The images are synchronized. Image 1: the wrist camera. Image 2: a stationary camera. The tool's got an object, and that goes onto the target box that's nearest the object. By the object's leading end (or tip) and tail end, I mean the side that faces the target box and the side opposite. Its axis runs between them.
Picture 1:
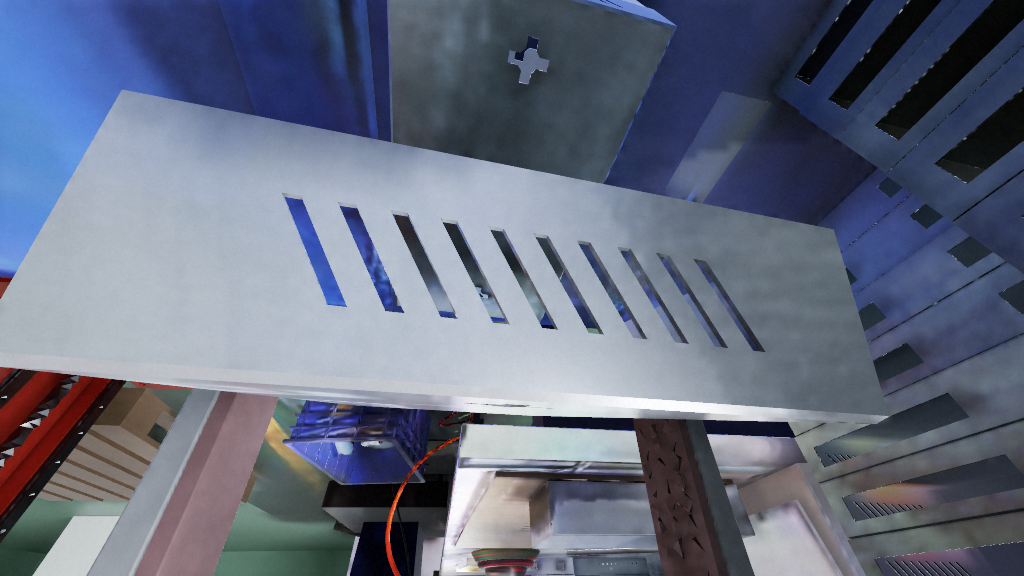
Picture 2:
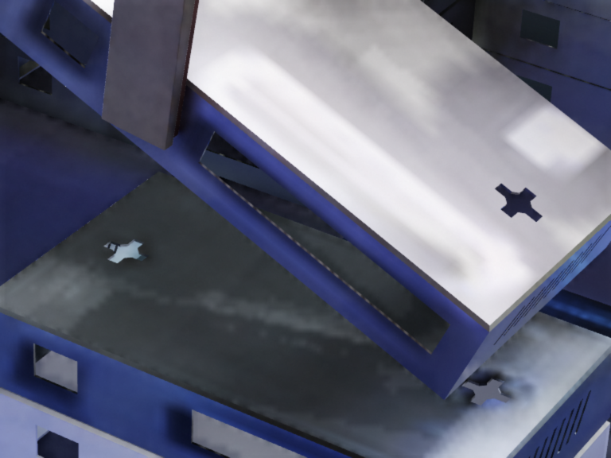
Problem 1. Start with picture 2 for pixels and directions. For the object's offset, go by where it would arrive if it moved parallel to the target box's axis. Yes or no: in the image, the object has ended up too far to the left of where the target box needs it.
Yes

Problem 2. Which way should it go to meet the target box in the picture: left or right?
Right

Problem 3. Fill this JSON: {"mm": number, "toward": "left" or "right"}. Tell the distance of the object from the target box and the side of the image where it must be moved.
{"mm": 2.6, "toward": "right"}

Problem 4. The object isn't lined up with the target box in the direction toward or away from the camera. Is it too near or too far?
Too near

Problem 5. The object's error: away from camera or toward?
Toward the camera.

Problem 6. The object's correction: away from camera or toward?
Away from the camera.

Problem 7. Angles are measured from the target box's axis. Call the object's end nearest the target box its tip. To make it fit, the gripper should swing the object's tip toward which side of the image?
Right

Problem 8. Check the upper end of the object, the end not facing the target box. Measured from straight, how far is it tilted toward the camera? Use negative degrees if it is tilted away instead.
11°
